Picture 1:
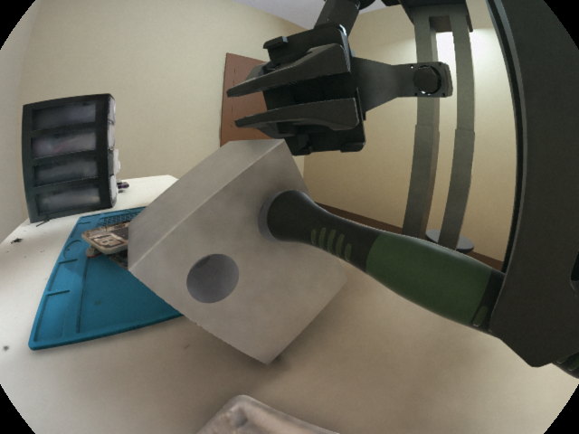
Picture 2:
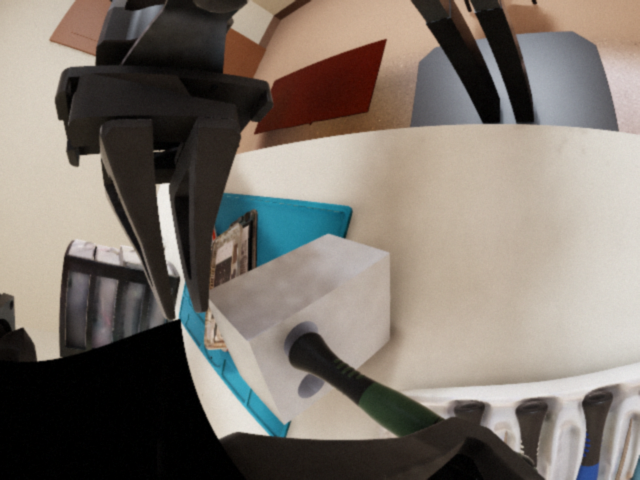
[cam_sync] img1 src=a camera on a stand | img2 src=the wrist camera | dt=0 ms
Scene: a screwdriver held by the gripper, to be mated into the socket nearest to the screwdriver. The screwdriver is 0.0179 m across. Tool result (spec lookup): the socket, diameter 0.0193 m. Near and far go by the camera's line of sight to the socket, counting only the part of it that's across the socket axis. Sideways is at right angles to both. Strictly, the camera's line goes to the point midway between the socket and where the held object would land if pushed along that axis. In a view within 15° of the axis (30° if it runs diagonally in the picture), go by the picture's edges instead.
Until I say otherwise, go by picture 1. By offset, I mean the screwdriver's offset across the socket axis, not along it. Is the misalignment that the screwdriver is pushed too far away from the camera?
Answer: No

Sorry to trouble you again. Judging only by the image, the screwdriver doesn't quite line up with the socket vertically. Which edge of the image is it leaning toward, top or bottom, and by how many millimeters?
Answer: Top, 2 mm
